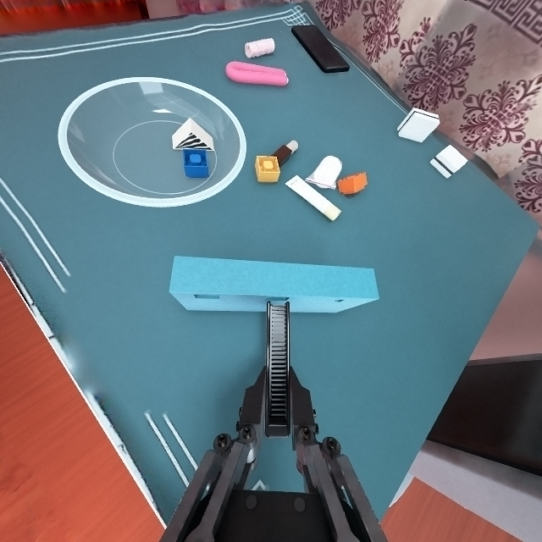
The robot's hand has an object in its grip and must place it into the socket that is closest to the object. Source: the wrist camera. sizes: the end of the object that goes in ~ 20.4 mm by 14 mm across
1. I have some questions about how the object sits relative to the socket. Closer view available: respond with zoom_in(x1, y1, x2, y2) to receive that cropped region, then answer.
zoom_in(240, 280, 360, 400)
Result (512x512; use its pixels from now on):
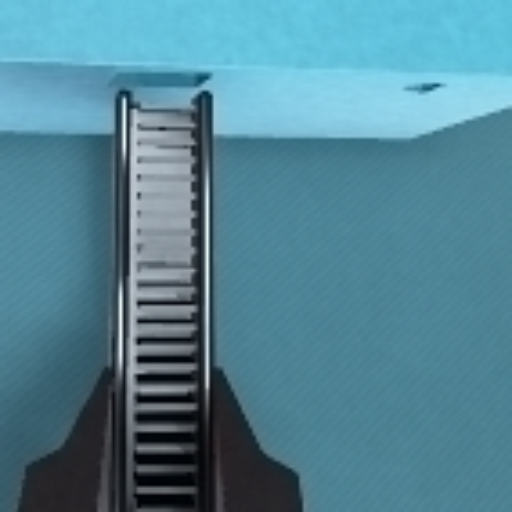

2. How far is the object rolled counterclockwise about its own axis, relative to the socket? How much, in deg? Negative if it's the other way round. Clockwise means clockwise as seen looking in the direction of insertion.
8

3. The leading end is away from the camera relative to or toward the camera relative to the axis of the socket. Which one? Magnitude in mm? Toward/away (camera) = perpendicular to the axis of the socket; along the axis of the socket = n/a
Hard to tell from this view: somewhere between 11 mm toward and 4 mm away. I'd look again from closer, or from another side.

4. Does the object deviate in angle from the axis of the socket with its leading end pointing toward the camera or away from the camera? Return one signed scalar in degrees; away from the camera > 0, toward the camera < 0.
-6

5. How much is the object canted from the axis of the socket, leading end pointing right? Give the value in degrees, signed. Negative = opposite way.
2

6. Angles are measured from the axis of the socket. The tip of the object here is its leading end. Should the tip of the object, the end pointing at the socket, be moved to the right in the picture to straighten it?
No
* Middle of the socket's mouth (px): (159, 80)
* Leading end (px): (162, 92)
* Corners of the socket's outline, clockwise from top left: (119, 71), (214, 74), (196, 88), (107, 85)
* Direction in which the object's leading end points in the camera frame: [0.01, -0.97, 0.25]
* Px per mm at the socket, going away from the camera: 1.0
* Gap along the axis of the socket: 4 mm
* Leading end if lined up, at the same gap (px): (160, 95)
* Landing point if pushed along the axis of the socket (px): (162, 76)
